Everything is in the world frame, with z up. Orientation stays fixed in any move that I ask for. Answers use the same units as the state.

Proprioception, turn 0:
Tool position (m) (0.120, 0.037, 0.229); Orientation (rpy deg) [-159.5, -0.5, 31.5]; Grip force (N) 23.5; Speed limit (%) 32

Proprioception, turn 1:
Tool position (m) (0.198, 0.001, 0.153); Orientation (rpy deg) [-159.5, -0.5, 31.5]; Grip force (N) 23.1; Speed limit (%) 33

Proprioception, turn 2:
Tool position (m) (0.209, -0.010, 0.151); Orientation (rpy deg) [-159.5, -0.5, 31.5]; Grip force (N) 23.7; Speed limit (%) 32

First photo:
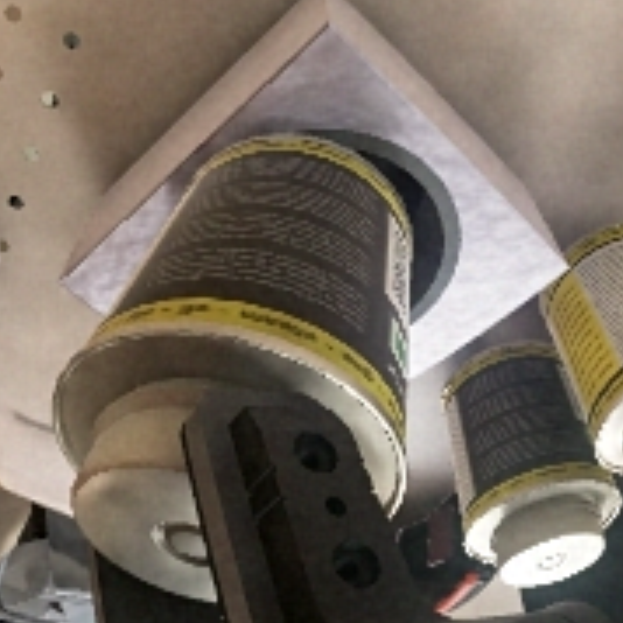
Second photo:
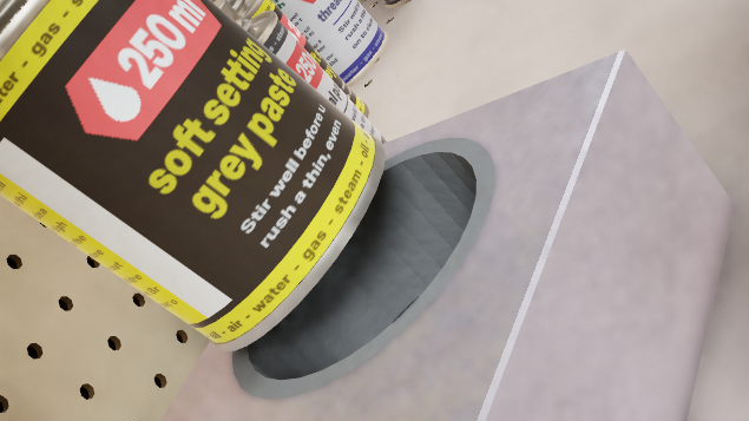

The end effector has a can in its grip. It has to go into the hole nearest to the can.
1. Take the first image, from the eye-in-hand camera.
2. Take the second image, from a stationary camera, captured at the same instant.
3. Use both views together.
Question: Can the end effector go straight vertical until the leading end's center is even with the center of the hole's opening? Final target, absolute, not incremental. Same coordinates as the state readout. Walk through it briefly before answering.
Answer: Now at (0.209, -0.010, 0.151)
Move by (0.000, 0.000, -0.009)
x: 0.209 + 0.000 = 0.209
y: -0.010 + 0.000 = -0.010
z: 0.151 - 0.009 = 0.142
Answer: (0.209, -0.010, 0.142)

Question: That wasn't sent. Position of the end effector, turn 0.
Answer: (0.120, 0.037, 0.229)

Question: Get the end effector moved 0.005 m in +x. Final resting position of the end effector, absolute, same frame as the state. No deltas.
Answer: (0.214, -0.010, 0.151)
